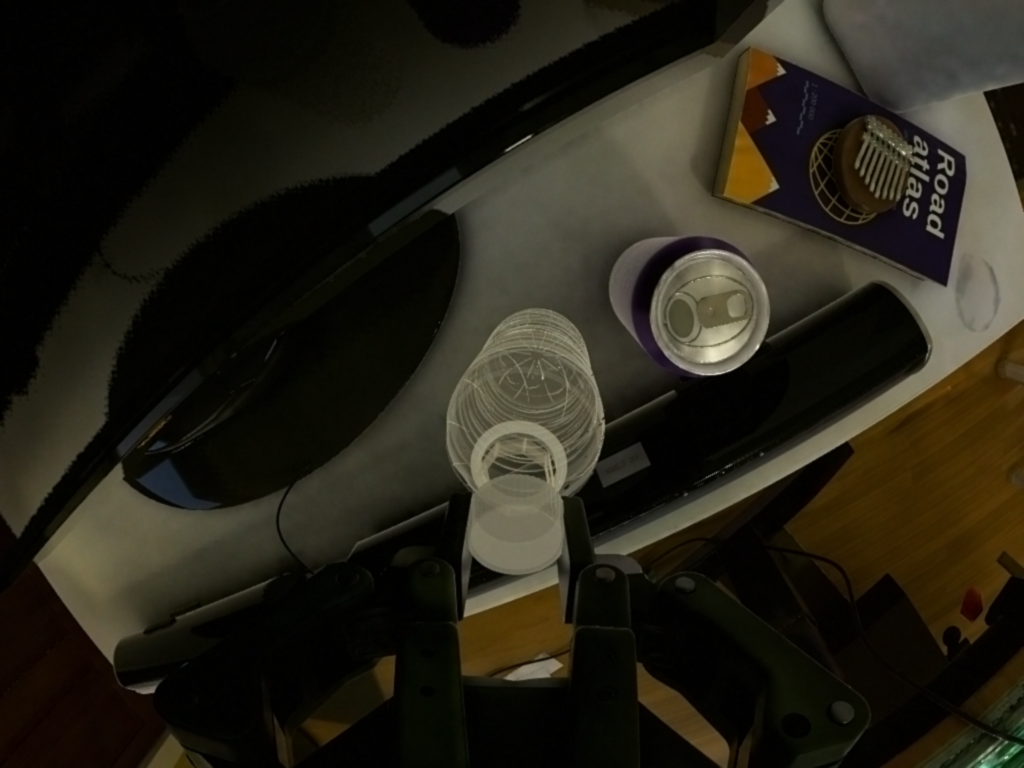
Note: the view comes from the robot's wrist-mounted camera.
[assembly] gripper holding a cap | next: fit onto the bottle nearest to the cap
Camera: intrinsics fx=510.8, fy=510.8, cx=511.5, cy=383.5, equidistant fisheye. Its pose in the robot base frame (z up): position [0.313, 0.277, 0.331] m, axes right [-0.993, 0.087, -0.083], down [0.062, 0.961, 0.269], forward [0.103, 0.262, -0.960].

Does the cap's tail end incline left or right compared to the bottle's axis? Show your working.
Leading end at x=516, y=512
10 mm back along its center line: x=516, y=534
If it were straight, that would be at x=513, y=529
The difference has a component of 3.2 px right
At about 3.49 px/mm, that's 3.2 / 3.49 = 0.9 mm
Its tail end leans asin(0.9 / 10) = 5° that way, so its leading end points left
Answer: Right

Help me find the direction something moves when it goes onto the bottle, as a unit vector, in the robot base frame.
[0.00, 0.00, -1.00]

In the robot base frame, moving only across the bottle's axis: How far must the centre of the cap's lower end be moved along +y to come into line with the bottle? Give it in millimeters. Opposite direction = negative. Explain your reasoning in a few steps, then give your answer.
Move right ≈ -1.8 mm, along [-0.98, 0.22, 0.00]
Move farther from the camera ≈ -6.8 mm, along [0.22, 0.98, 0.00]
y: -1.8 × 0.22 + -6.8 × 0.98 = -7.1 mm
Answer: -7.1

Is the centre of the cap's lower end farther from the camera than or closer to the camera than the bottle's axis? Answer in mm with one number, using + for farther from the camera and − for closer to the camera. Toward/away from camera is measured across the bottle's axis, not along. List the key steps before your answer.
Leading end at x=516, y=512, bottle at x=515, y=484
Gap along the axis ≈ 5.0 mm
Pushed straight on, it lands at x=517, y=504
Its miss has a component of 19.4 px farther from the camera
Scale that way ≈ 2.83 px/mm
Offset = 19.4 / 2.83 = 6.9 mm
Answer: +6.9

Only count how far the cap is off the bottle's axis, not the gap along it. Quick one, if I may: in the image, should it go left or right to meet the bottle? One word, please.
left

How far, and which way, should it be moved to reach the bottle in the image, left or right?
1.8 mm left

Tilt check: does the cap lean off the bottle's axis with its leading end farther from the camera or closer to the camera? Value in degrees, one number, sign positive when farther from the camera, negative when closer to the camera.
-9

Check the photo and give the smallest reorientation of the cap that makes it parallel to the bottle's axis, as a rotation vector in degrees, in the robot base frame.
[10, 3, 0]

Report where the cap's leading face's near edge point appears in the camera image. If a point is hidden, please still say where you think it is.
x=523, y=473

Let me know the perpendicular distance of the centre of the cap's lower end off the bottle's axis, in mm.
7.1
